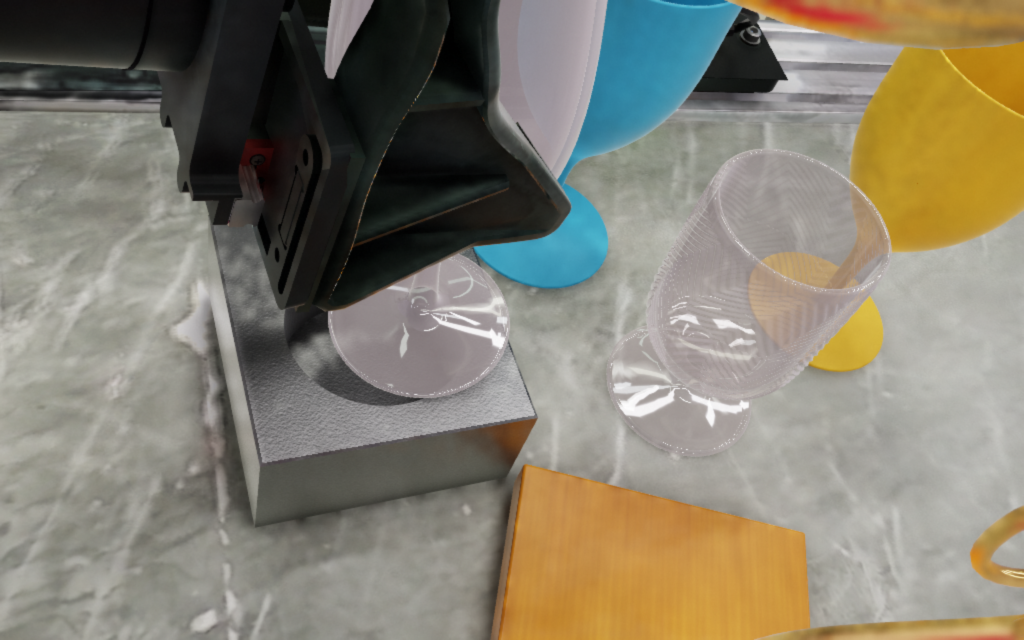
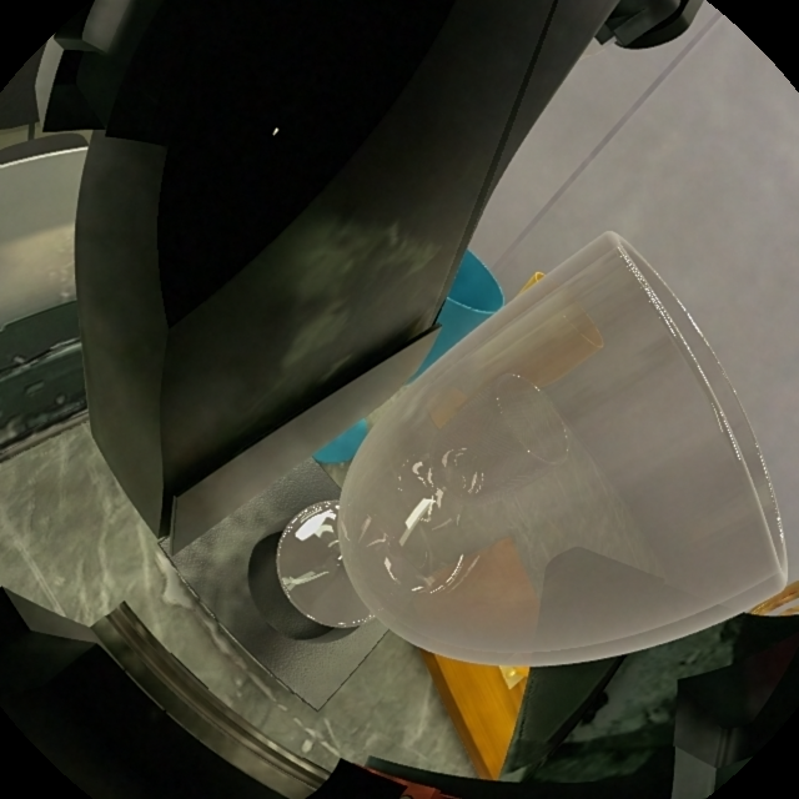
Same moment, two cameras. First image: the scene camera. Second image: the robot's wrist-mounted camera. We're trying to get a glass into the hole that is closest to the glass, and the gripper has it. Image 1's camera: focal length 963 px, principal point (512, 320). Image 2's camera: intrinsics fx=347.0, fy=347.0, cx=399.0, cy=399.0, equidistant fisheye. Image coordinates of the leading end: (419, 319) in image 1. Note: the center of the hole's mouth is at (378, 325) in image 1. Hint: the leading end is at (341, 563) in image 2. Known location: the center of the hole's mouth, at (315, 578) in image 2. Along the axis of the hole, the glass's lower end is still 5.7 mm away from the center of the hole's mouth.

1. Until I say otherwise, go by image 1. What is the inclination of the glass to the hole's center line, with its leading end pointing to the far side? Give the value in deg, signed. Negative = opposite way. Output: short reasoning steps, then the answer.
If it were straight, the glass would be seen about 37° from end-on
It's seen about 33° from end-on
Its rear end leans 37 - 33 = 4° to the near side, so its leading end points to the far side
So: 4
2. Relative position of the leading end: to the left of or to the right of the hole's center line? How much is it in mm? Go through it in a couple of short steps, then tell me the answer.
Leading end at (419, 319), hole at (378, 325)
Gap along the axis ≈ 5.7 mm
Pushed straight in, it lands at (417, 328)
Its miss has a component of 38.2 px right
Scale that way ≈ 2.66 px/mm
Offset = 38.2 / 2.66 = 14.4 mm
So: right, 14.4 mm
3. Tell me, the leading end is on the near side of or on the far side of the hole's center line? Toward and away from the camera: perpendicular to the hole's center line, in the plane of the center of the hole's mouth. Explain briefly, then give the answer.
Image 1: leading end at (419, 319), hole at (378, 325)
Image 2: leading end at (341, 563), hole at (315, 578)
Let g be the gap along the axis, d the offset away from image 1's camera, and s the offset to the right in image 1
s ≈ 14.4 mm
In image 1 it looks 5.7 mm out along the axis: 0.59 g + 0.81 d - 0.03 s = 5.7
In image 2 it looks -2.2 mm across the axis (down is positive): -1.0 d + 0.09 s = -2.2
Solving: g = 5.6 mm, d = 3.5 mm
So: far side
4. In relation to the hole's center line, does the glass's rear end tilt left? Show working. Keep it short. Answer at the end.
Leading end at (419, 319)
20 mm back along its center line: (424, 289)
If it were straight, that would be at (429, 287)
The difference has a component of 3.9 px left
At about 2.79 px/mm, that's 3.9 / 2.79 = 1.4 mm
Its rear end leans asin(1.4 / 20) = 4° that way, so its leading end points right
So: yes
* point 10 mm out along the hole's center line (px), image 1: (382, 310)
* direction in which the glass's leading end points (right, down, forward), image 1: [-0.17, 0.54, 0.82]
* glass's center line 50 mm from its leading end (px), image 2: (382, 552)
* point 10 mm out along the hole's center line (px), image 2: (321, 575)
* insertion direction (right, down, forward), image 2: [-0.50, 0.55, 0.67]
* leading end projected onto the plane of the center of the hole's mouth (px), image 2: (337, 564)
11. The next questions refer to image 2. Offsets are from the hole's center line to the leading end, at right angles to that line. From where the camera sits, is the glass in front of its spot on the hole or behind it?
behind
